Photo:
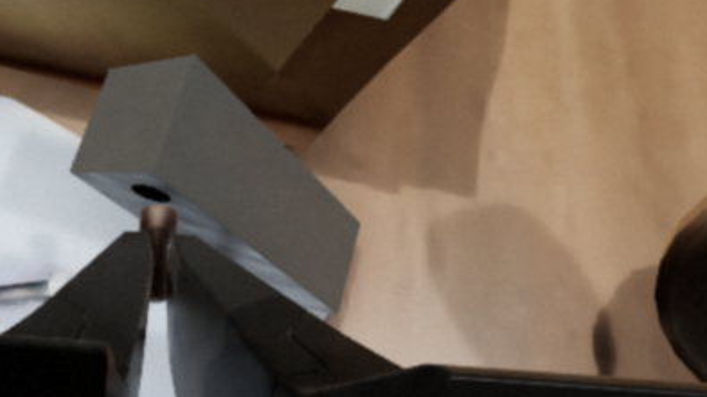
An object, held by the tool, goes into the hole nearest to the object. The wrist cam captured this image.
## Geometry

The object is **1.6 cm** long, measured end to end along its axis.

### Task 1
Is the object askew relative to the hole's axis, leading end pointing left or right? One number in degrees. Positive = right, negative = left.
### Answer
-15

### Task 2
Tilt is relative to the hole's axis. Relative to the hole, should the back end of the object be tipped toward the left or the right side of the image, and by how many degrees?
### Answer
Toward the left side, 15 degrees

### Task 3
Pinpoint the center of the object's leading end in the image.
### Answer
[159, 210]

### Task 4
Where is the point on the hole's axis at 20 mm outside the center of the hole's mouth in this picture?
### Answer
[114, 298]

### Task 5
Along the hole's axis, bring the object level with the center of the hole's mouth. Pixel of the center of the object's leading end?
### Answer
[163, 197]

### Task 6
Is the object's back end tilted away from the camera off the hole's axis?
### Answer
no

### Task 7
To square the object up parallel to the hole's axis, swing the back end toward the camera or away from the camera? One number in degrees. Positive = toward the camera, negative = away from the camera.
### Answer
-6

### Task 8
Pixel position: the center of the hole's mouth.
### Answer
[150, 193]
